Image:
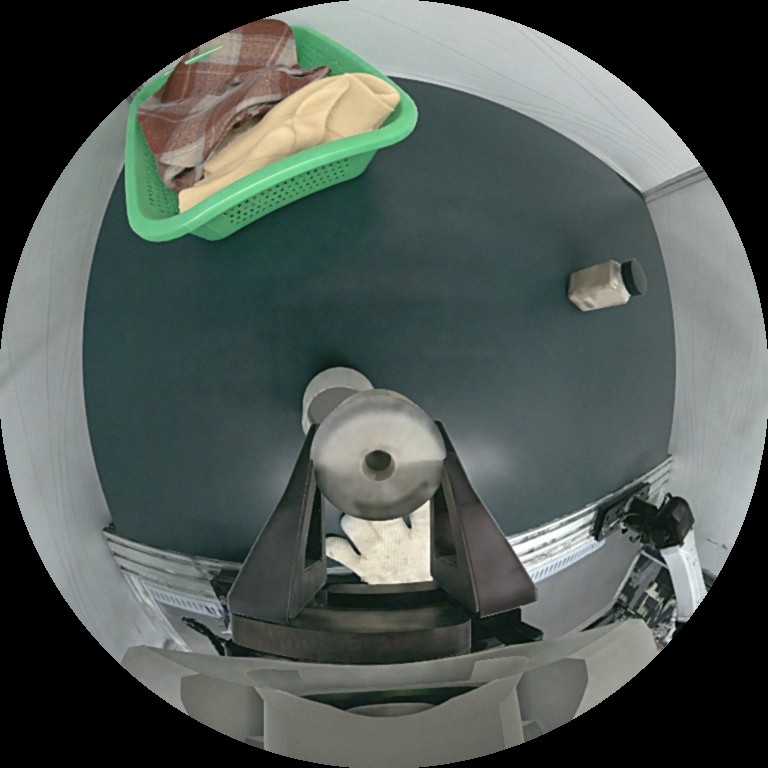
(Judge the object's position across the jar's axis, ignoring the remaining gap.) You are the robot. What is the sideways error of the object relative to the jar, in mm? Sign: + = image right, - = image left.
+18.3 mm
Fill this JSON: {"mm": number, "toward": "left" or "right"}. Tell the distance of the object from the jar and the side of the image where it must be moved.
{"mm": 18.3, "toward": "left"}
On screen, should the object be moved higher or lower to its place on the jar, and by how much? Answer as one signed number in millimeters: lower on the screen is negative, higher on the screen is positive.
+1.5 mm
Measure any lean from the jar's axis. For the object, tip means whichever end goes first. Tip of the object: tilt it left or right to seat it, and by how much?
Left by 7°
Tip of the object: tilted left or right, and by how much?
Right by 7°
